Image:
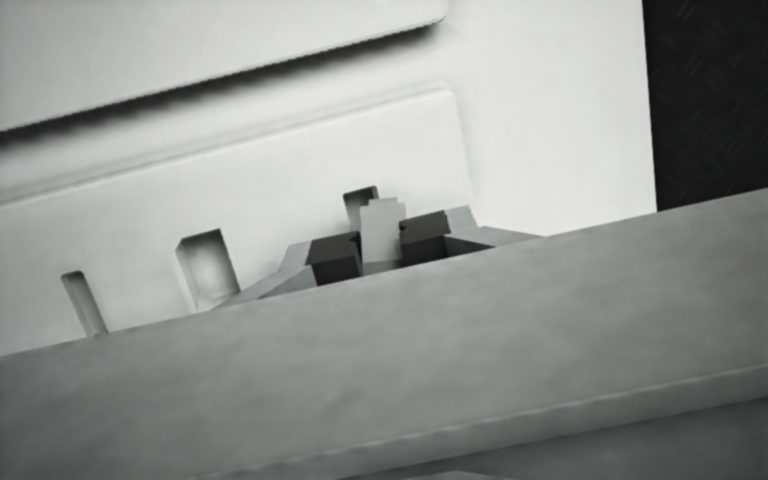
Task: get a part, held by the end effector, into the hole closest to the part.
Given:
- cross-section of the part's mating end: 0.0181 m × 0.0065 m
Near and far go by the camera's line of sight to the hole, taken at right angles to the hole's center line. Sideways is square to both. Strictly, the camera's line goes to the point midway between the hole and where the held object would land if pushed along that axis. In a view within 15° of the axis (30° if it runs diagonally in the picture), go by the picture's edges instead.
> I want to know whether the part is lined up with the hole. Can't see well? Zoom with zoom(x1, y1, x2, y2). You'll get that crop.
zoom(310, 160, 460, 310)
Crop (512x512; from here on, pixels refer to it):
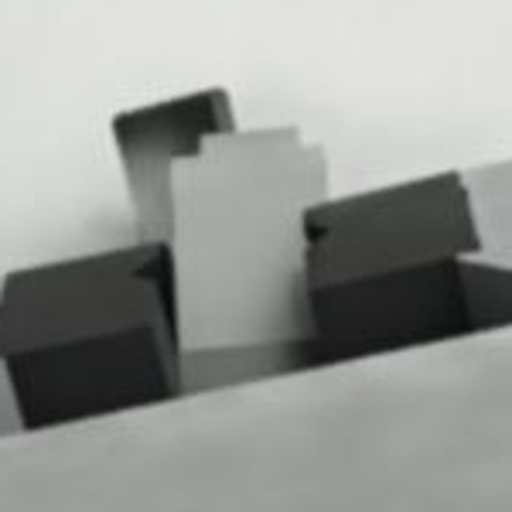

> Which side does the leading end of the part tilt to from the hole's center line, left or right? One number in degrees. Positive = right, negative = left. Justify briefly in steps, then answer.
Leading end at [263, 261]
10 mm back along its center line: [264, 317]
If it were straight, that would be at [294, 314]
The difference has a component of 27.8 px left
At about 16.11 px/mm, that's 27.8 / 16.11 = 1.7 mm
Its back end leans asin(1.7 / 10) = 10° that way, so its leading end points right
Answer: +10

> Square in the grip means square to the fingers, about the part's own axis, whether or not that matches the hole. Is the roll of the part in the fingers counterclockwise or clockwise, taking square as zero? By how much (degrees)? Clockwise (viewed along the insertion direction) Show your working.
Across its leading end, its midline runs from [214, 265] to [312, 256]
Square in the fingers, that would run from [215, 271] to [311, 250]
So it's rolled about 8° clockwise
Answer: clockwise, 8°

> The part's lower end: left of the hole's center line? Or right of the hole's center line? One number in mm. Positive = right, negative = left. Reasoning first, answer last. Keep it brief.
Leading end at [263, 261], hole at [203, 245]
Gap along the axis ≈ 3.3 mm
Pushed straight in, it lands at [253, 244]
Its miss has a component of 44.6 px right
Scale that way ≈ 14.86 px/mm
Offset = 44.6 / 14.86 = 3.0 mm
Answer: +3.0

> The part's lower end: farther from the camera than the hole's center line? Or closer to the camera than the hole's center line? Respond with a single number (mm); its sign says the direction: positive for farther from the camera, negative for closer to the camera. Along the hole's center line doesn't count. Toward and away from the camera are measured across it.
+1.8

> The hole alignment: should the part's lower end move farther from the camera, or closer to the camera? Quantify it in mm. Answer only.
closer, 1.8 mm

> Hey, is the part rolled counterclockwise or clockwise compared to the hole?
clockwise

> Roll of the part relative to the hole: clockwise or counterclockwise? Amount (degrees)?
clockwise, 7°

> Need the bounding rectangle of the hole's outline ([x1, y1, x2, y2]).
[109, 86, 291, 396]

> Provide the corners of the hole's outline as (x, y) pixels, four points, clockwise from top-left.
[109, 117], [226, 86], [291, 365], [181, 396]

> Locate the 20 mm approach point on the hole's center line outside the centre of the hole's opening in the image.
[260, 354]

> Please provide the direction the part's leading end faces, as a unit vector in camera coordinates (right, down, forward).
[0.00, -0.35, 0.94]

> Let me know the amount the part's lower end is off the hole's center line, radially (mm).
3.5 mm
